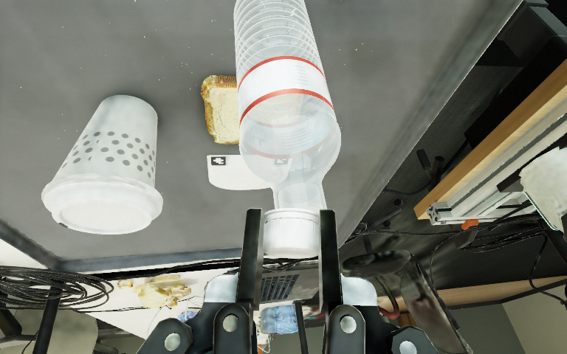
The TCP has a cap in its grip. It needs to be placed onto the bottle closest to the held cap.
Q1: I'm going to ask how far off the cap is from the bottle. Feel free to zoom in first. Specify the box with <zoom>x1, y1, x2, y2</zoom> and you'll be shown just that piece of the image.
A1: <zoom>210, 140, 350, 280</zoom>
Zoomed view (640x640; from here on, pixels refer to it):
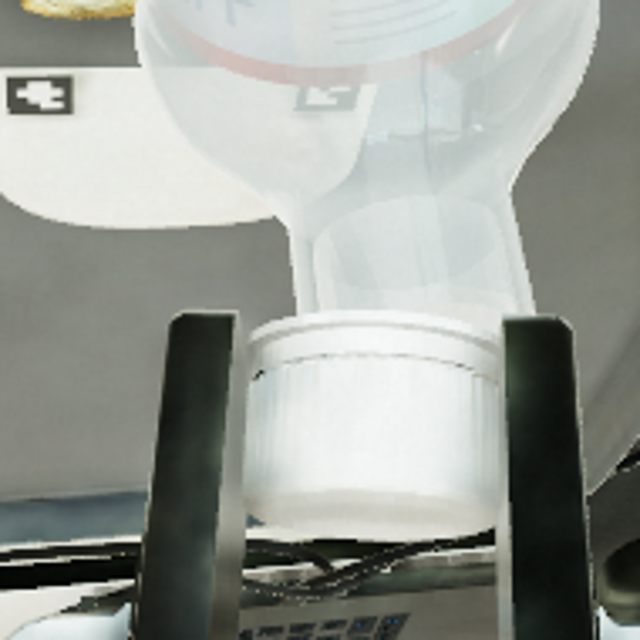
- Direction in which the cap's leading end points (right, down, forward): [0.05, -0.90, 0.43]

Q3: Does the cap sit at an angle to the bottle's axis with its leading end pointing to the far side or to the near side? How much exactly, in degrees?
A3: Near side, 6°

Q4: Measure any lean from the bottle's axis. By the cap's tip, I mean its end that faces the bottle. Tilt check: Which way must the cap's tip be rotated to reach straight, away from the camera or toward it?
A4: The tip must be rotated 6° away from the camera.
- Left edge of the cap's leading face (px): [243, 349]

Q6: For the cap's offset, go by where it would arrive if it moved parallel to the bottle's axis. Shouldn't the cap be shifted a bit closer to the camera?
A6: No

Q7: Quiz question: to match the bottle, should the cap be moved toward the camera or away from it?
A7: Away from it

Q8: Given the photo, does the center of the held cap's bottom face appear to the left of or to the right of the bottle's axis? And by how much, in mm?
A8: Left, 5 mm
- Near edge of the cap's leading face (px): [365, 304]
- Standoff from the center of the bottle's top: 7 mm
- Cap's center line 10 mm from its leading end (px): [375, 450]
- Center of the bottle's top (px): [425, 350]
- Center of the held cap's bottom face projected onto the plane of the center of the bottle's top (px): [369, 291]
